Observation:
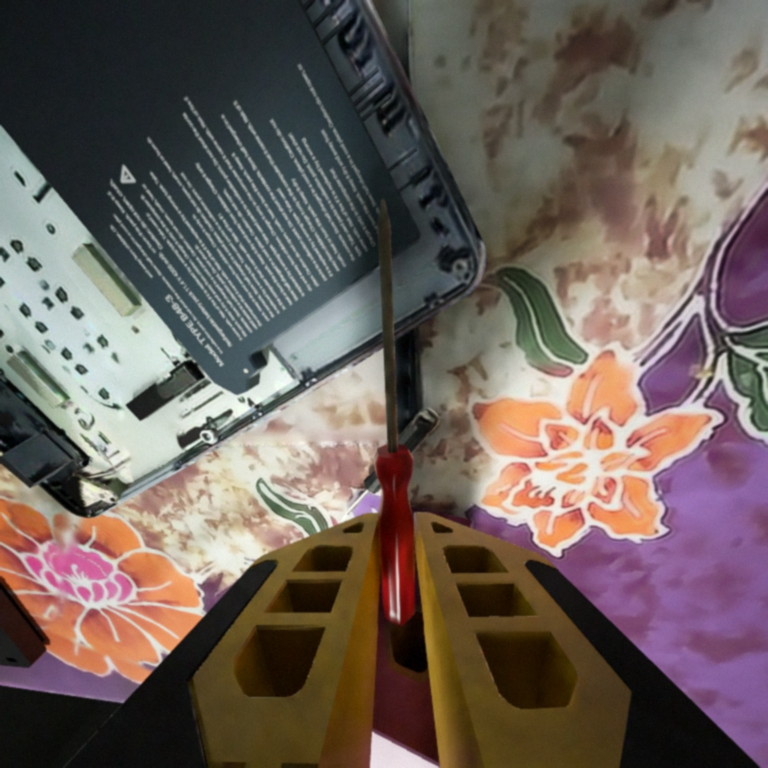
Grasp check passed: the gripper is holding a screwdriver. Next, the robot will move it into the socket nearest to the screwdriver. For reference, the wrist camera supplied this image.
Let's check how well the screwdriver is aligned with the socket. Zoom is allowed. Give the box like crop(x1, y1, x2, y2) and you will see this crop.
crop(260, 460, 500, 700)
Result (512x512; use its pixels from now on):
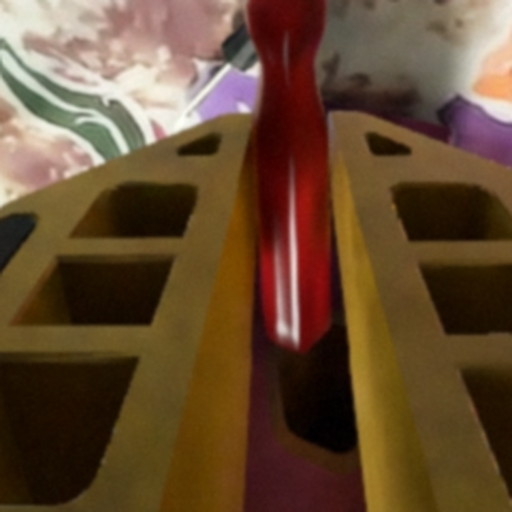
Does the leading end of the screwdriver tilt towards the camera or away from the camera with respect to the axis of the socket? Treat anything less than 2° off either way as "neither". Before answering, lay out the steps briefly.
If it were straight, the screwdriver would be seen about 31° from end-on
It's seen about 36° from end-on
Its rear end leans 36 - 31 = 5° away from the camera, so its leading end points towards the camera
So: Towards
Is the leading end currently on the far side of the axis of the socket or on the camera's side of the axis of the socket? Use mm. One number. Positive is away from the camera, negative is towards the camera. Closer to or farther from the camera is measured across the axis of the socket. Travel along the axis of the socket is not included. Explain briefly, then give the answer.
Leading end at (297, 327), socket at (329, 380)
Gap along the axis ≈ 7.0 mm
Pushed straight in, it lands at (299, 357)
Its miss has a component of 24.3 px away from the camera
Scale that way ≈ 7.78 px/mm
Offset = 24.3 / 7.78 = 3.1 mm
So: 3.1
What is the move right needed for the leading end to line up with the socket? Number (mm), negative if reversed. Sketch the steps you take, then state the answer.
Leading end at (297, 327), socket at (329, 380)
Gap along the axis ≈ 7.0 mm
Pushed straight in, it lands at (299, 357)
Its miss has a component of 28.6 px left
Scale that way ≈ 6.51 px/mm
Offset = 28.6 / 6.51 = 4.4 mm
So: 4.4
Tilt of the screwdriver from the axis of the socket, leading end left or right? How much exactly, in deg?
1° left
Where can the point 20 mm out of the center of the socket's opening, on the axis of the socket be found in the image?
(324, 289)
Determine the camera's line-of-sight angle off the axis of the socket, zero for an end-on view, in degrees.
28
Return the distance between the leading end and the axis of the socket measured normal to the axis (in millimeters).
5.4
